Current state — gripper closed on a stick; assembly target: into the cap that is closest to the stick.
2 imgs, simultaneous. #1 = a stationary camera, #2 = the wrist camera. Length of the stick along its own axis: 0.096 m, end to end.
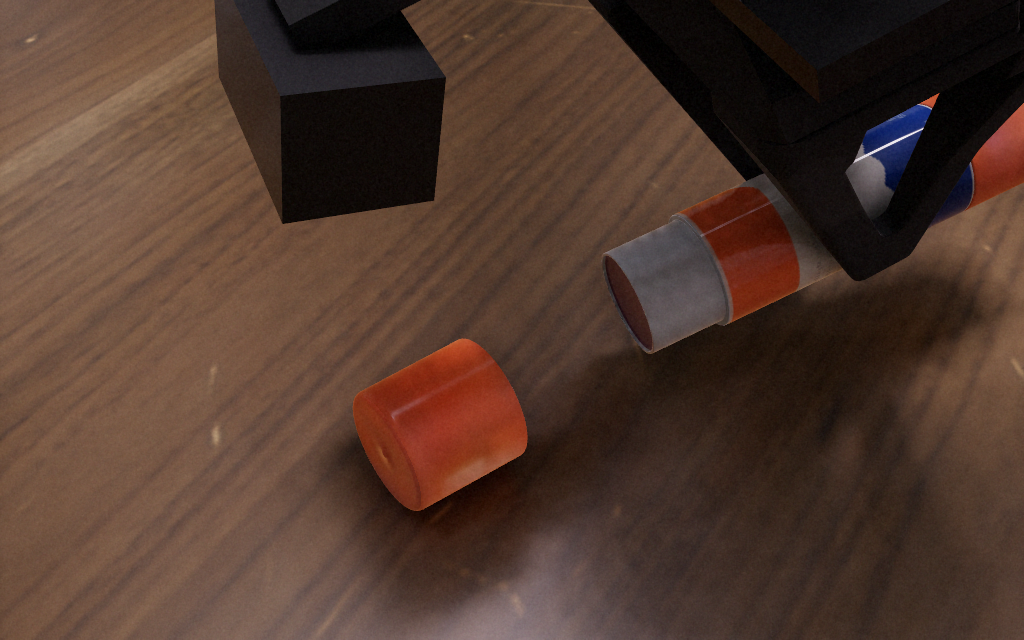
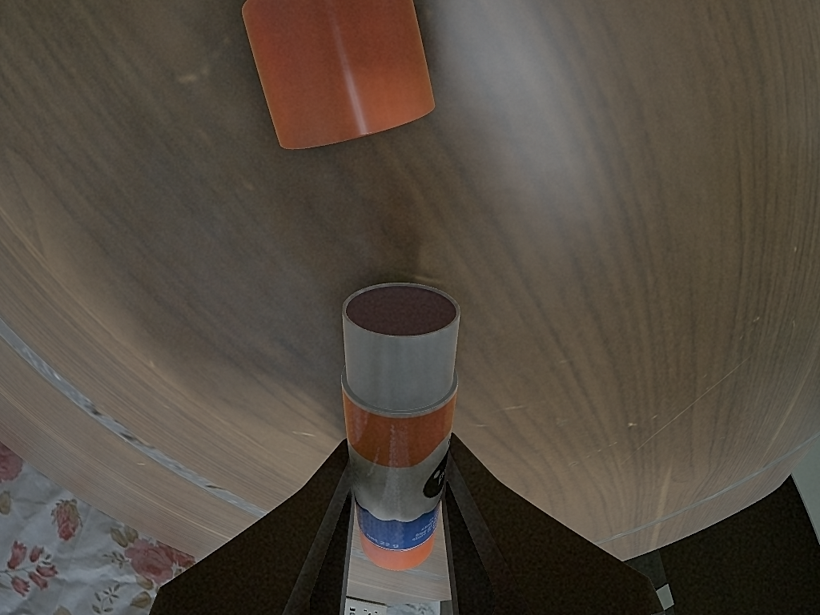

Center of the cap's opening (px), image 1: (488, 397)
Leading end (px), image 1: (626, 303)
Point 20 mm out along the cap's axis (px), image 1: (564, 356)
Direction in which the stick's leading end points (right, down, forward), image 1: [-0.90, 0.42, -0.13]
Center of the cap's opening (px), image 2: (356, 121)
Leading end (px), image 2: (401, 306)
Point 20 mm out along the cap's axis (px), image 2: (381, 220)
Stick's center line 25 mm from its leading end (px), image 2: (399, 398)
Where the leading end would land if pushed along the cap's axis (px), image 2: (354, 128)
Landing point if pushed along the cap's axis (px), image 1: (487, 377)
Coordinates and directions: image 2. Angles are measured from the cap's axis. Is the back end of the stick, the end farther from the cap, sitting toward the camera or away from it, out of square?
Toward the camera
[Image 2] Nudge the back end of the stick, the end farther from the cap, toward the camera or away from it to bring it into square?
Away from it
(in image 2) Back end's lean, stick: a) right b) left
b
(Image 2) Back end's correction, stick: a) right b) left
a
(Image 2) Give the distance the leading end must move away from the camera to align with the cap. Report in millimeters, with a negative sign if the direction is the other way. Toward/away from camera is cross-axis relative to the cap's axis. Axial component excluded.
5.8
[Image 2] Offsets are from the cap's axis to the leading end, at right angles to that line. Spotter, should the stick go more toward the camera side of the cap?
No
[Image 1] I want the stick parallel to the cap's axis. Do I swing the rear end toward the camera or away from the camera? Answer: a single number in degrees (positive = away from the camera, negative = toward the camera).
17
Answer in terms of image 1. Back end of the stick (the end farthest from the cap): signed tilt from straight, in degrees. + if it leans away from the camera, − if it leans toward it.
-17°
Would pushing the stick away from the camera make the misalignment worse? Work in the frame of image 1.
No
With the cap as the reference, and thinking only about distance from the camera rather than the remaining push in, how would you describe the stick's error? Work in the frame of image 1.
Closer to the camera than the target
